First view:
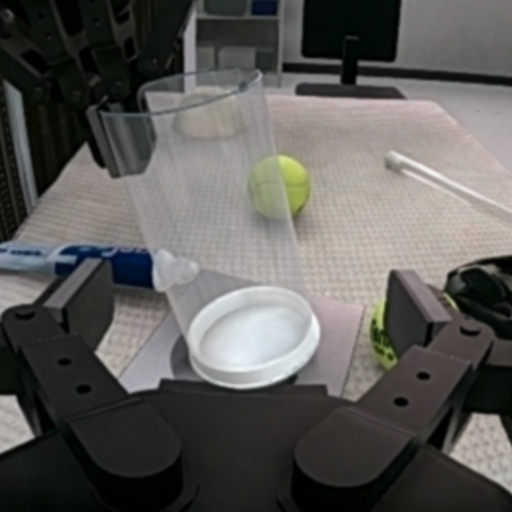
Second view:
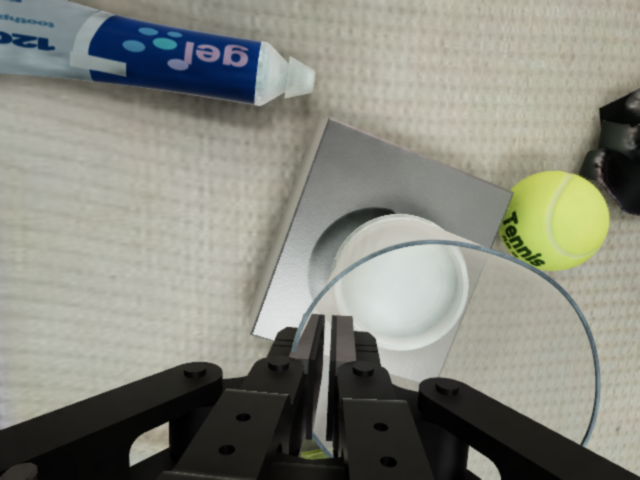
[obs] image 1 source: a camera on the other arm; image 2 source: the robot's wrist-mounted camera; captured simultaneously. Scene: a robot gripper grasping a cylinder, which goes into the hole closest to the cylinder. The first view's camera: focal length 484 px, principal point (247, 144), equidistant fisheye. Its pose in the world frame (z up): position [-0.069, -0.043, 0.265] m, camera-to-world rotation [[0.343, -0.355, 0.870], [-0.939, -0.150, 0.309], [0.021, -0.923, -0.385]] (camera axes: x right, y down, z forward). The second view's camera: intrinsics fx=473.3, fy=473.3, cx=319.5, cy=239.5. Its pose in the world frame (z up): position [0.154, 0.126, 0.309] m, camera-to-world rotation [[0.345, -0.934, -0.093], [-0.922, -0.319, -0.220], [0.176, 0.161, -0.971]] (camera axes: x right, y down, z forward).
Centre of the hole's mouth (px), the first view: (235, 357)
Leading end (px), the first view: (254, 341)
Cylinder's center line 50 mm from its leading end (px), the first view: (233, 274)
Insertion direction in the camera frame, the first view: [-0.02, 0.92, 0.38]
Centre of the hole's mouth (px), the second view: (372, 273)
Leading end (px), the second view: (398, 281)
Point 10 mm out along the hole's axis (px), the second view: (377, 277)
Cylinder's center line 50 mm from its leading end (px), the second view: (408, 302)
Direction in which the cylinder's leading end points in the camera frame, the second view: [0.07, -0.11, 0.99]
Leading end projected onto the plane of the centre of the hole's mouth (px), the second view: (389, 274)
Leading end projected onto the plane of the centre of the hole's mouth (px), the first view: (253, 359)
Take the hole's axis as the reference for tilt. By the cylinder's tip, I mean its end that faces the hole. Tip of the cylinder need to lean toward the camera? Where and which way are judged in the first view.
No
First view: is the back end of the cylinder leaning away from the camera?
yes
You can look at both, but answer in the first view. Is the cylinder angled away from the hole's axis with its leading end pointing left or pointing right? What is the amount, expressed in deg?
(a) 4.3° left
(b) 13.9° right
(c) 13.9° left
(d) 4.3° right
b
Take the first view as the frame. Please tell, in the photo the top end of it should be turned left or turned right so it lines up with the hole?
right
